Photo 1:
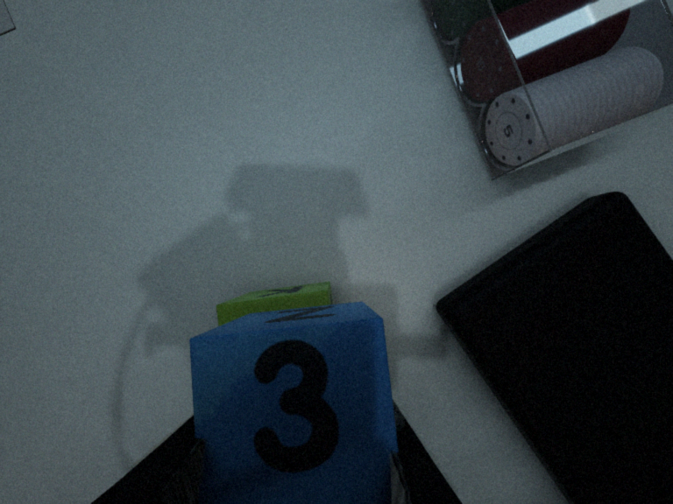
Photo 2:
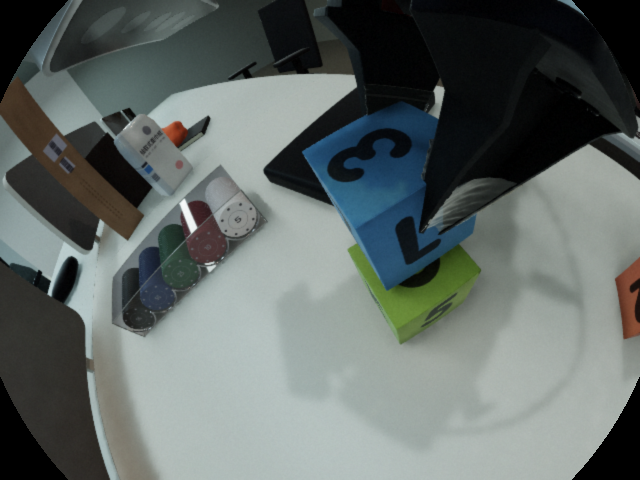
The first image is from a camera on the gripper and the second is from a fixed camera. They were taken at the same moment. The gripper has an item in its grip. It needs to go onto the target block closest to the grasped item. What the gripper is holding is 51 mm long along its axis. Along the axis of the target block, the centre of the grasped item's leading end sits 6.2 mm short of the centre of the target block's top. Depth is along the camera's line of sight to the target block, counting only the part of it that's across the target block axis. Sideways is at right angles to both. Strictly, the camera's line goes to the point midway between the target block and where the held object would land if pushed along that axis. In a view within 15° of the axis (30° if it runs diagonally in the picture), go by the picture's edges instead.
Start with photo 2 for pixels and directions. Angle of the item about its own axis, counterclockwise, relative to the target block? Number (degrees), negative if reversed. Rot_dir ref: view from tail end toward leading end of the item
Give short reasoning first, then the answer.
Across its leading end, its midline runs from (362, 252) to (442, 201)
Matched to the target block, that would run from (363, 253) to (441, 200)
So it's rolled about 2° clockwise
=> -2
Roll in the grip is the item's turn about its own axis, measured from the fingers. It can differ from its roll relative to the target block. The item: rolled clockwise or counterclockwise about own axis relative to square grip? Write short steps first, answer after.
Across its leading end, its midline runs from (362, 252) to (442, 201)
Square in the fingers, that would run from (359, 246) to (446, 206)
So it's rolled about 9° counterclockwise
=> Counterclockwise
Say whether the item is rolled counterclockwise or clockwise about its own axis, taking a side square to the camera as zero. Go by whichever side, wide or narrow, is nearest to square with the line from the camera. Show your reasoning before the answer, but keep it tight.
Across its leading end, its midline runs from (362, 252) to (442, 201)
Square to the camera, that would run from (357, 236) to (451, 215)
So it's rolled about 24° counterclockwise
=> Counterclockwise
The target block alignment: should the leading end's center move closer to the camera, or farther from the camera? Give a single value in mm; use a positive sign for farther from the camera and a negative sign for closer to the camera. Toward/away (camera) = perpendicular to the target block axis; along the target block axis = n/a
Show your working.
Photo 2: leading end at (404, 226), target block at (412, 259)
Photo 1: leading end at (311, 366), target block at (278, 352)
Let g be the gap along the axis, d the offset away from photo 2's camera, and s the offset to the right in photo 2
s ≈ -3.0 mm
In photo 2 it looks 16.6 mm out along the axis: 0.47 g + 0.88 d + 0.02 s = 16.6
In photo 1 it looks 15.0 mm across the axis (right is positive): 0.99 d + 0.13 s = 15.0
Solving: g = 6.3 mm, d = 15.5 mm
=> -15.5
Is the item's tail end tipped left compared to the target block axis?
Yes
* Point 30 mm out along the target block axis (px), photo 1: (260, 382)
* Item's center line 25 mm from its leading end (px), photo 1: (305, 389)
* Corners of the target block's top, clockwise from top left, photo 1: (214, 304), (327, 289), (342, 401), (228, 416)
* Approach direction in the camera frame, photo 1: [0.00, 0.02, 1.00]
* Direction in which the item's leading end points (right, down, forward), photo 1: [-0.01, 0.09, 1.00]
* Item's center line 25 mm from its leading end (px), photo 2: (396, 192)
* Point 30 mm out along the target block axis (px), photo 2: (410, 222)
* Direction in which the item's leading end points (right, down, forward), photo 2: [0.40, 0.51, 0.76]
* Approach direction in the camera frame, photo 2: [0.34, 0.53, 0.78]
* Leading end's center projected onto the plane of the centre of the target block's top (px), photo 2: (405, 233)
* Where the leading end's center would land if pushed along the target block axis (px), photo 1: (313, 361)
